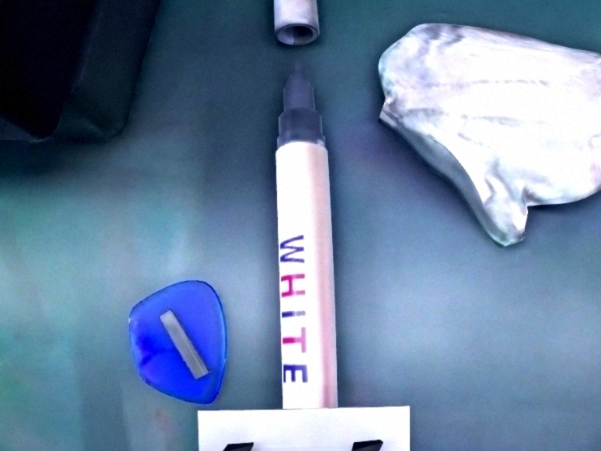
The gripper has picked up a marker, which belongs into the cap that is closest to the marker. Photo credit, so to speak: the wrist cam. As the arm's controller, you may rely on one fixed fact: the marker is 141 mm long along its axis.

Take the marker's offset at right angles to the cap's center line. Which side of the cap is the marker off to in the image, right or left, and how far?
Left, 1 mm
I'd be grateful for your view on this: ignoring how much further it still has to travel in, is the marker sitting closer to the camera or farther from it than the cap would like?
closer
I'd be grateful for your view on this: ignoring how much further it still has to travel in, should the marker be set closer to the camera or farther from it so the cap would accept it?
farther
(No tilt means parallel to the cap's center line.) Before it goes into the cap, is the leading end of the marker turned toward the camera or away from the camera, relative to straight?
away
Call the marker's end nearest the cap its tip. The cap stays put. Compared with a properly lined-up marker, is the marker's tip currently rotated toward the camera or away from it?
The tip is rotated 2.8° away from the camera.
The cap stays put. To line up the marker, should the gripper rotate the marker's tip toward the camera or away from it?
Rotate the tip 2.8° toward the camera.
